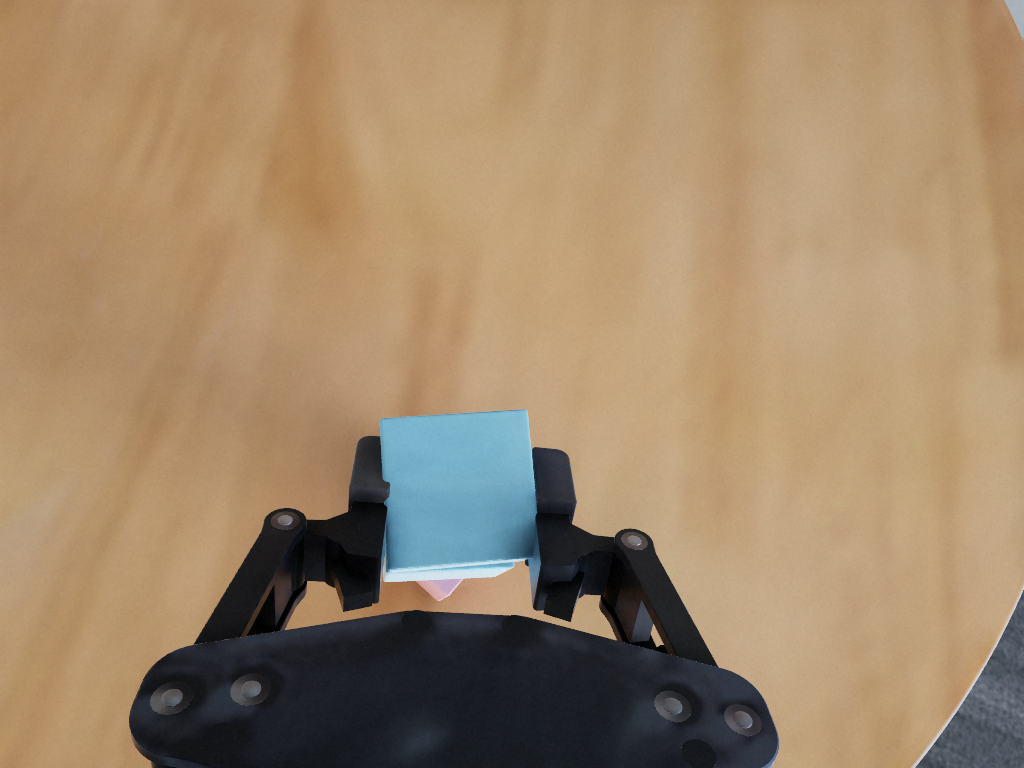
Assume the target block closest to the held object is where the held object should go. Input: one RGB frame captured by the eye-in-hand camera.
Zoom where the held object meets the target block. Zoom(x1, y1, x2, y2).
zoom(330, 350, 560, 580)
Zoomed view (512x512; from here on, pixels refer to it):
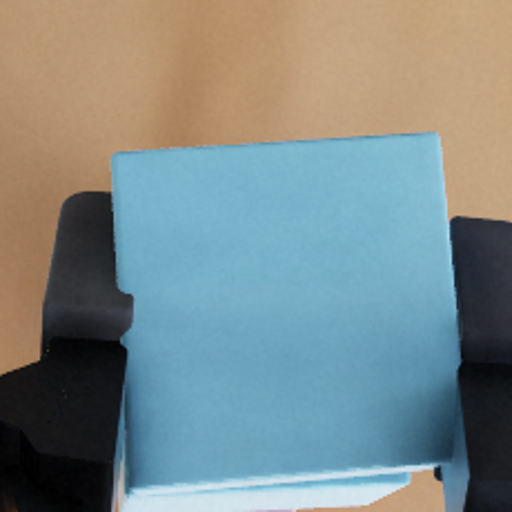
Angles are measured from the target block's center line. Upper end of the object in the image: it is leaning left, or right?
left
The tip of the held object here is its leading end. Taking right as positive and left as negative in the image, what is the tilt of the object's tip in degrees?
2°
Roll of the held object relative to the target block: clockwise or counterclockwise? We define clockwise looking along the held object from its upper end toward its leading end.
Counterclockwise
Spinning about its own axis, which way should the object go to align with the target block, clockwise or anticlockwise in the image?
It should go clockwise.
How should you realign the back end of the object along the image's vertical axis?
Tilt it up
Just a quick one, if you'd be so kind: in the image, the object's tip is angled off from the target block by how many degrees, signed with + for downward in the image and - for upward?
-4°
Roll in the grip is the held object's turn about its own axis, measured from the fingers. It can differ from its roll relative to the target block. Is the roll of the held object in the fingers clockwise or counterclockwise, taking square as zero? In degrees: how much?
Counterclockwise, 8°
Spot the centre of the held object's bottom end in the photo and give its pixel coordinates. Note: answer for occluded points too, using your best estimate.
(270, 337)
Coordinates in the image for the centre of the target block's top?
(265, 347)
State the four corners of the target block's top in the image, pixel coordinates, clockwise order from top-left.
(119, 211), (396, 205), (413, 485), (124, 499)
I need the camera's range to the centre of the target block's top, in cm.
20.1 cm
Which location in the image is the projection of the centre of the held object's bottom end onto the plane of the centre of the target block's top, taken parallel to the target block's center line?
(266, 343)
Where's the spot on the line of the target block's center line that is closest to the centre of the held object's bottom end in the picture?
(269, 340)
